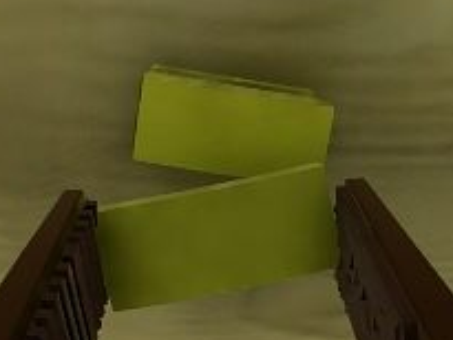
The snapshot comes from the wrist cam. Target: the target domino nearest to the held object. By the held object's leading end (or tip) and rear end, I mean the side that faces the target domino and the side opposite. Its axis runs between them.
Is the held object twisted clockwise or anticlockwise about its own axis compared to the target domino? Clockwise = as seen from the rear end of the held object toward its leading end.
Anticlockwise

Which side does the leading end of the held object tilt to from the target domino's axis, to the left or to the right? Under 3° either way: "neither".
neither

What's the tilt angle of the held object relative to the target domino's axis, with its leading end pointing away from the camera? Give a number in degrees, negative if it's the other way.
9.5

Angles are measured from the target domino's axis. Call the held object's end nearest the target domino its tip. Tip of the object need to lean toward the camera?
Yes

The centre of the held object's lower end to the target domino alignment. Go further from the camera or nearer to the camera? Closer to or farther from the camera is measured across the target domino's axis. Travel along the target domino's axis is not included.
Nearer

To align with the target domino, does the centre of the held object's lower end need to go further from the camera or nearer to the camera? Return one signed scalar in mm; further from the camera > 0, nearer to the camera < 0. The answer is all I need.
-15
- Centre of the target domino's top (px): (233, 134)
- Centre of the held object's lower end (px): (216, 234)
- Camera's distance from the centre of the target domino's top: 13.3 cm
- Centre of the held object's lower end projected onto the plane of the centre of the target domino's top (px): (218, 195)
